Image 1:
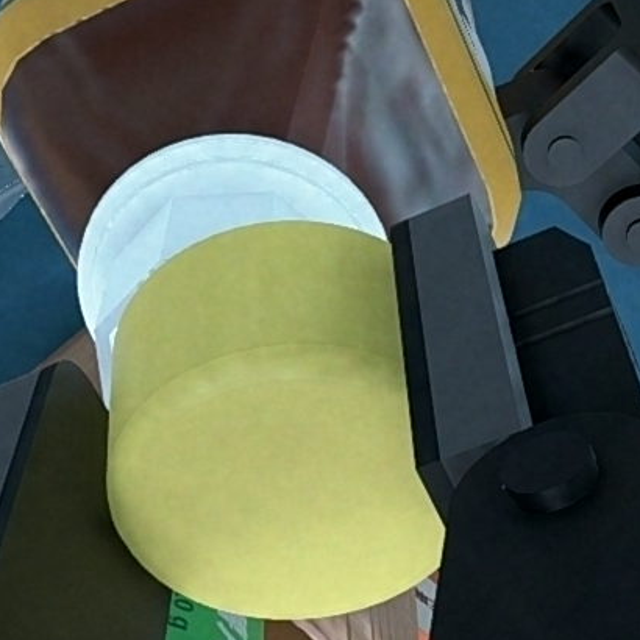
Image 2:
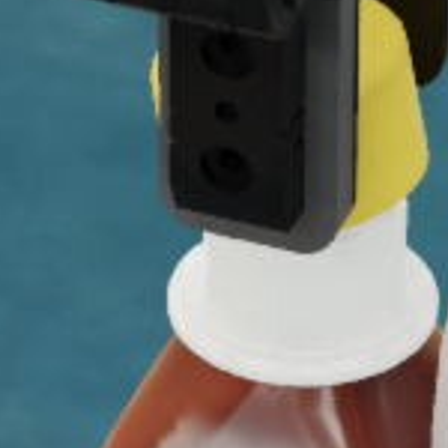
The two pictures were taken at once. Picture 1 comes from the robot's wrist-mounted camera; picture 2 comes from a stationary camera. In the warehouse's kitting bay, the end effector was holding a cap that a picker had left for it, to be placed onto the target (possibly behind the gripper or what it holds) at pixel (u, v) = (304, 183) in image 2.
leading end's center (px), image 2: (299, 173)
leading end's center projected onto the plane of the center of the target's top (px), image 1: (289, 325)
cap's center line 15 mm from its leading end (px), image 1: (294, 483)
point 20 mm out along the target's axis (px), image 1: (211, 494)

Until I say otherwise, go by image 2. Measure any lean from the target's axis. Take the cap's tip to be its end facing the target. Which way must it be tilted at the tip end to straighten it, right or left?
left

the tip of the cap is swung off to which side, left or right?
right
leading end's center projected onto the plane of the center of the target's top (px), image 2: (298, 221)
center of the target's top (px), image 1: (225, 371)
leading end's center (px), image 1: (287, 363)
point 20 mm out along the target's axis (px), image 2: (306, 45)

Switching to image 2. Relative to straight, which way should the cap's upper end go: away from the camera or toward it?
Its upper end should go toward the camera.
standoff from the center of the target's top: 7.0 mm
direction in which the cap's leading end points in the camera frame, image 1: [-0.01, -0.67, 0.74]

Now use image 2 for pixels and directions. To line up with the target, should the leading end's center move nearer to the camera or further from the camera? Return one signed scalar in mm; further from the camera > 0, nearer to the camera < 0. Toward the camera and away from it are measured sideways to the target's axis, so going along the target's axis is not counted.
7.8

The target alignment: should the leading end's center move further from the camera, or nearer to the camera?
further

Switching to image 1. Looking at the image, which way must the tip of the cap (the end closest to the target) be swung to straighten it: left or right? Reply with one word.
right
